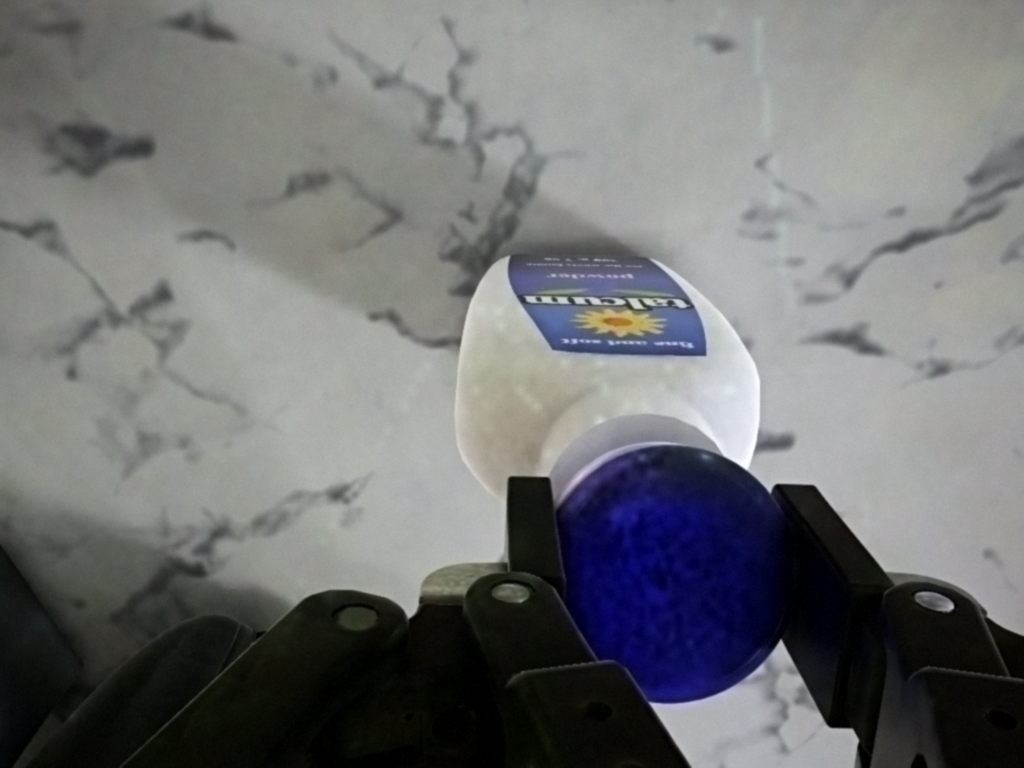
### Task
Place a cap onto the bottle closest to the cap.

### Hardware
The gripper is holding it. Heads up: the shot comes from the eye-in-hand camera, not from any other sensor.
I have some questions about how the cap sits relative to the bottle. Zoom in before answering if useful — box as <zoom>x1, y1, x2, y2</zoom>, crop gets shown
<zoom>440, 280, 900, 740</zoom>
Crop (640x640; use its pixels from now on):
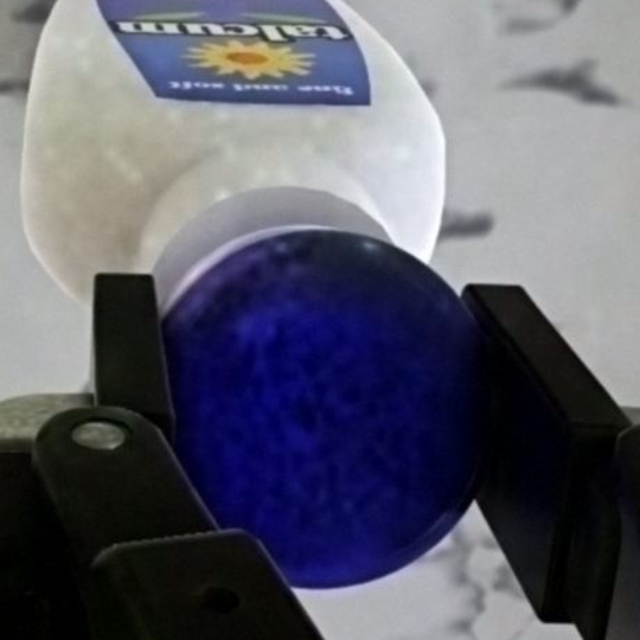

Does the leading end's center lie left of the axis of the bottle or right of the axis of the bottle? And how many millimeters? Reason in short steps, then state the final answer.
Leading end at (299, 390), bottle at (277, 313)
Gap along the axis ≈ 20.6 mm
Pushed straight on, it lands at (274, 317)
Its miss has a component of 3.6 px left
Scale that way ≈ 7.47 px/mm
Offset = 3.6 / 7.47 = 0.5 mm
So: left, 0.5 mm

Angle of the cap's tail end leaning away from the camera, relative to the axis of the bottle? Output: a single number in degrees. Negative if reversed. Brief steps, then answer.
Leading end at (299, 390)
10 mm back along its center line: (315, 403)
If it were straight, that would be at (313, 432)
The difference has a component of 24.0 px closer to the camera
At about 7.79 px/mm, that's 24.0 / 7.79 = 3.1 mm
Its tail end leans asin(3.1 / 10) = 18° that way, so its leading end points farther from the camera
So: -18

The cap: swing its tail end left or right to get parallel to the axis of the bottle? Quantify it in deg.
left, 7°

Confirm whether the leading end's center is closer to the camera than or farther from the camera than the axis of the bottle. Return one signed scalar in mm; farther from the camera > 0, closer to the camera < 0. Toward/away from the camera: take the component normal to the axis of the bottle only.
+0.5
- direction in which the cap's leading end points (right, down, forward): [-0.04, 0.02, 1.00]
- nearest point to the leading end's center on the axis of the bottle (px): (302, 385)
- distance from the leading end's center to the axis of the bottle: 0.7 mm
